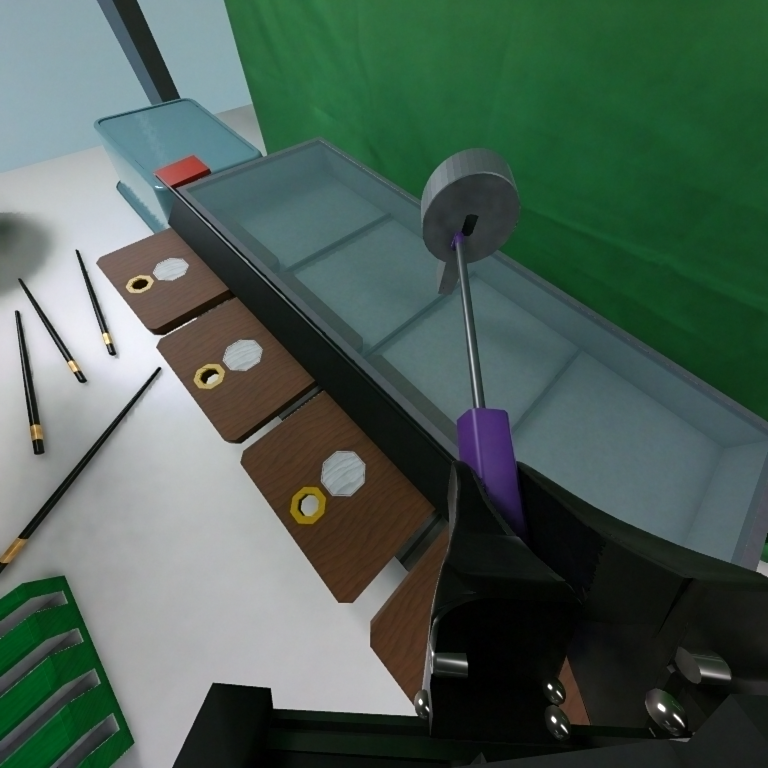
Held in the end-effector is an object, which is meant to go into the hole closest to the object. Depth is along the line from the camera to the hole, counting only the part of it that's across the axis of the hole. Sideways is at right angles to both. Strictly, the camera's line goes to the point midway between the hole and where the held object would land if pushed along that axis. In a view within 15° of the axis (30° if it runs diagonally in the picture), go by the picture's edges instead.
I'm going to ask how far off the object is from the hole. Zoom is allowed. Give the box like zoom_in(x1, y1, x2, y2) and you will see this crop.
zoom_in(410, 190, 520, 300)
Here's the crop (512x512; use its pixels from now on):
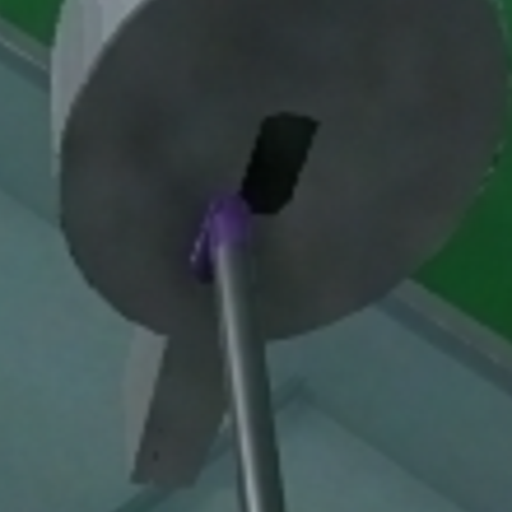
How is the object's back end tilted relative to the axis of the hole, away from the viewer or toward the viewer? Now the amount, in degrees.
0°
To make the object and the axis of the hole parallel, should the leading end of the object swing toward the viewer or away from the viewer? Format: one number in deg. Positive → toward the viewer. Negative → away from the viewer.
0
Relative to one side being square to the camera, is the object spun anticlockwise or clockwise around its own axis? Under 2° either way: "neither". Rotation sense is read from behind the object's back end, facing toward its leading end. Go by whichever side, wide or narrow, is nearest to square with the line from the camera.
clockwise
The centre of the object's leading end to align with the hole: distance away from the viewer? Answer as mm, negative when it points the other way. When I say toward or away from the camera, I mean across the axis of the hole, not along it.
-2.4
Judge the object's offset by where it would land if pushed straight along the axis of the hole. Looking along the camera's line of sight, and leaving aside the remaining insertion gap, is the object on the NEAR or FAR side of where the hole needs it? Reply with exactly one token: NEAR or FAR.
FAR
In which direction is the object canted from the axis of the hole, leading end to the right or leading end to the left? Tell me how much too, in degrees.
0°
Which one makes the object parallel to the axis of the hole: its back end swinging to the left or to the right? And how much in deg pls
0°
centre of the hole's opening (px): (275, 166)
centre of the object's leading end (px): (217, 229)
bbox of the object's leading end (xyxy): [191, 190, 245, 266]
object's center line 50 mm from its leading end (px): (246, 487)
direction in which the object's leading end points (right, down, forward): [0.04, -0.90, 0.44]
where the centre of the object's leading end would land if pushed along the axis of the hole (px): (213, 201)
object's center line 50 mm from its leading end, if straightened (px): (249, 485)
